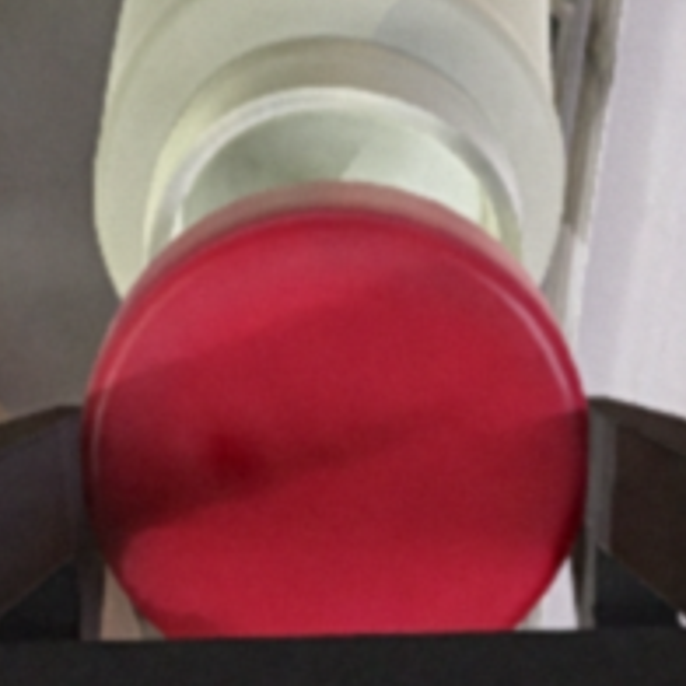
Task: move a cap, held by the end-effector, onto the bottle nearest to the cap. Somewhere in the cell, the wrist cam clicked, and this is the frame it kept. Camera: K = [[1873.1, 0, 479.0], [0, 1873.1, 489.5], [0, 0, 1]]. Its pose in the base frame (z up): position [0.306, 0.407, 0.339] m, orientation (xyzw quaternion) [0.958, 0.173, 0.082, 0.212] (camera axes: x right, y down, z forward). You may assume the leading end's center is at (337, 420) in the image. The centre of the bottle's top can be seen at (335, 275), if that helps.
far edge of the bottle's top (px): (342, 449)
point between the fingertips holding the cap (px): (337, 478)
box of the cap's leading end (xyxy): [95, 179, 576, 642]
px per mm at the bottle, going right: 11.6
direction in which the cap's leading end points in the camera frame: [-0.07, -0.30, 0.95]
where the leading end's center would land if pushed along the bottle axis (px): (334, 345)
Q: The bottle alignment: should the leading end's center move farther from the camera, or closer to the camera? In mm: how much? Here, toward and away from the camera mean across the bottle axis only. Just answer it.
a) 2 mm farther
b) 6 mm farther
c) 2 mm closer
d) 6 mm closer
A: d
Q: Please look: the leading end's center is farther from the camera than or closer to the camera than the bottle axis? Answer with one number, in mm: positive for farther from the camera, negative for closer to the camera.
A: 6
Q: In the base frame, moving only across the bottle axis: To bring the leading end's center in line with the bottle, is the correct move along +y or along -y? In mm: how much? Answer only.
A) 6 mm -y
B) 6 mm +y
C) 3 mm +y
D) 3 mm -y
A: B
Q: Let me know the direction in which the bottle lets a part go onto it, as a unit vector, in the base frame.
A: [0.00, 0.00, -1.00]
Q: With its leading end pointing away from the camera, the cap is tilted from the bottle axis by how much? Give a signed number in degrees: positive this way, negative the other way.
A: 8
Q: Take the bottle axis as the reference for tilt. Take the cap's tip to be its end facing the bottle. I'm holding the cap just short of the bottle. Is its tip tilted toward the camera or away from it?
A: Away from the camera.
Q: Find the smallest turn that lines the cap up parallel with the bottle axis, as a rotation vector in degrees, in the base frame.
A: [8, 4, 0]
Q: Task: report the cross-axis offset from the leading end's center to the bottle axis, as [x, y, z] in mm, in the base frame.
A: [-2.1, 6.1, 0.0]
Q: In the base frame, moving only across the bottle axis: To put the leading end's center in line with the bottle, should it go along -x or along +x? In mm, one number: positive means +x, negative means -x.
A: -2
